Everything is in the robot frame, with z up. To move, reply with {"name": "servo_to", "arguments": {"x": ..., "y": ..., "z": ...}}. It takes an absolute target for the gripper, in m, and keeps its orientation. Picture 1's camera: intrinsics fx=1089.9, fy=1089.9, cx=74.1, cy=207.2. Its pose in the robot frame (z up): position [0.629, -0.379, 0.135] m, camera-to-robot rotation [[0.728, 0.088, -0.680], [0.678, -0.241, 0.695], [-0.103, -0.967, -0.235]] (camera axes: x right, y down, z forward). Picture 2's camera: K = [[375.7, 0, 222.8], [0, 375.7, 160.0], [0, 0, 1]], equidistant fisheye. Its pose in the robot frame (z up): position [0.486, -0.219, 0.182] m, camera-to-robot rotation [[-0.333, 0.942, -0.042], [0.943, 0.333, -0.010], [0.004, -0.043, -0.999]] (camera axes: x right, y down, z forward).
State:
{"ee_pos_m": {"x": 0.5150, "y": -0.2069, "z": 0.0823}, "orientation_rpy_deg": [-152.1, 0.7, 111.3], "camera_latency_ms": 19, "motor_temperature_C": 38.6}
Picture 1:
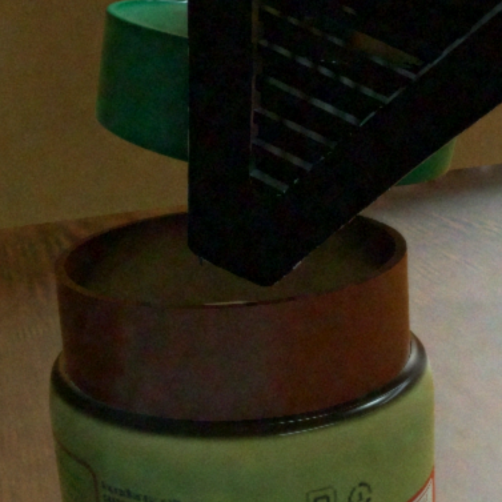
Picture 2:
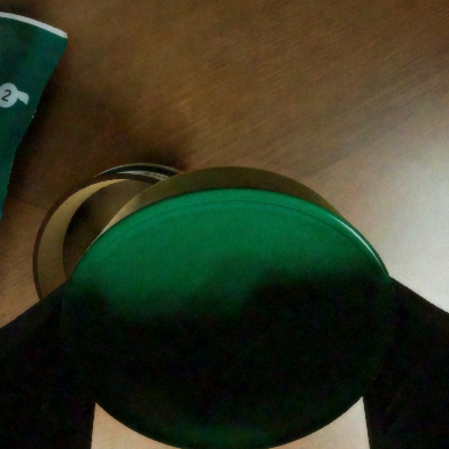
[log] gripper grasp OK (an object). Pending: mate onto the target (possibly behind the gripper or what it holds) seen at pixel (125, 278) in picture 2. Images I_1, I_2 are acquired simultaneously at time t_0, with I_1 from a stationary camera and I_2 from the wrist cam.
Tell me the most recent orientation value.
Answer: [-152.1, 0.7, 111.3]
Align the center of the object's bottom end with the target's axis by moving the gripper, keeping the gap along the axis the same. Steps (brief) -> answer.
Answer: Now at {"x": 0.5150, "y": -0.2069, "z": 0.0823}
Move by {"x": 0.0081, "y": -0.0270, "z": 0.0000}
x: 0.5150 + 0.0081 = 0.5231
y: -0.2069 - 0.0270 = -0.2339
z: 0.0823 + 0.0000 = 0.0823
So: {"name": "servo_to", "arguments": {"x": 0.5231, "y": -0.2339, "z": 0.0823}}
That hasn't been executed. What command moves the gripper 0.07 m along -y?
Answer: {"name": "servo_to", "arguments": {"x": 0.5150, "y": -0.2769, "z": 0.0823}}
